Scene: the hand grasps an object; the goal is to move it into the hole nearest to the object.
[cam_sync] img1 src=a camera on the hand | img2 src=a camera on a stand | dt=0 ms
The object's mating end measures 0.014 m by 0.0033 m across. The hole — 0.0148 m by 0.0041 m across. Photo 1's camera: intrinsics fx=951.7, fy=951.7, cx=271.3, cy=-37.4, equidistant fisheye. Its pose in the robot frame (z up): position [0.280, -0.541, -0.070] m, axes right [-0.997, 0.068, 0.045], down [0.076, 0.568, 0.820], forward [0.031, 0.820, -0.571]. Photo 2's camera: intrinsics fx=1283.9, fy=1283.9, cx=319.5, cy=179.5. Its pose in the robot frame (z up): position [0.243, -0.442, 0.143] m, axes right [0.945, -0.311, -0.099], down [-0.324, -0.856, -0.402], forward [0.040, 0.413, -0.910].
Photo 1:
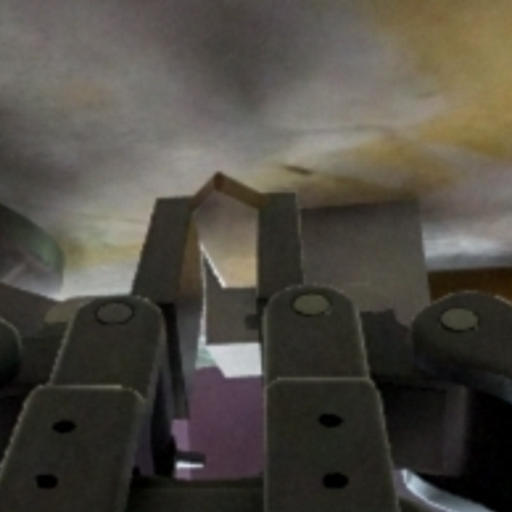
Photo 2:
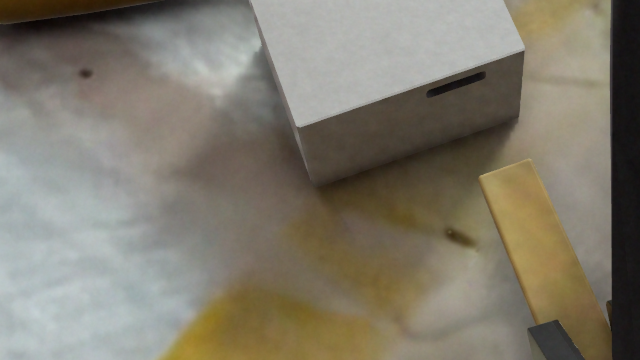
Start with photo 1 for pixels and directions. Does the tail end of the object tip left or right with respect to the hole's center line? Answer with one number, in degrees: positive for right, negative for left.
0.9
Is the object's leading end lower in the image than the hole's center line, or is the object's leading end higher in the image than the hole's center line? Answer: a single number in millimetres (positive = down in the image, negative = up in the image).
-4.6
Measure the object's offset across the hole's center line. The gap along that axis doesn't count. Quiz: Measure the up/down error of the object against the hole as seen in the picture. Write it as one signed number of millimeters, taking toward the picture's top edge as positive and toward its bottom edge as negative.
+4.6 mm
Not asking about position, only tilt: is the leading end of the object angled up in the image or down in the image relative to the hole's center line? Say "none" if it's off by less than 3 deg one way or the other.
Up
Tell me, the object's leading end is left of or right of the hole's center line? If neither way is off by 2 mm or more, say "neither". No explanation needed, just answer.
Left
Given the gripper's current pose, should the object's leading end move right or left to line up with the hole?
Right
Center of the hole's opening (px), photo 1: x=274, y=321
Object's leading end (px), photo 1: x=251, y=280
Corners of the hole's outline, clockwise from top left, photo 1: x=243, y=314, x=303, y=311, x=304, y=327, x=244, y=330
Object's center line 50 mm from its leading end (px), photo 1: x=231, y=222
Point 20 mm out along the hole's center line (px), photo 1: x=268, y=301
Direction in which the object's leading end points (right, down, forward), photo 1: [0.05, 0.51, 0.86]
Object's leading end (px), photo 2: x=503, y=168
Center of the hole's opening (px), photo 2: x=456, y=84
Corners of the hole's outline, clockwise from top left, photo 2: x=426, y=90, x=486, y=70, x=485, y=78, x=426, y=99
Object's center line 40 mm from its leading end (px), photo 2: x=570, y=322
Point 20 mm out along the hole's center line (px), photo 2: x=487, y=157
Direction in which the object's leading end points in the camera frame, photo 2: [-0.29, -0.83, 0.47]
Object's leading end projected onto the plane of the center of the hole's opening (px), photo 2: x=469, y=89
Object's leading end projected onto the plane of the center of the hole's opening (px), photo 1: x=259, y=303
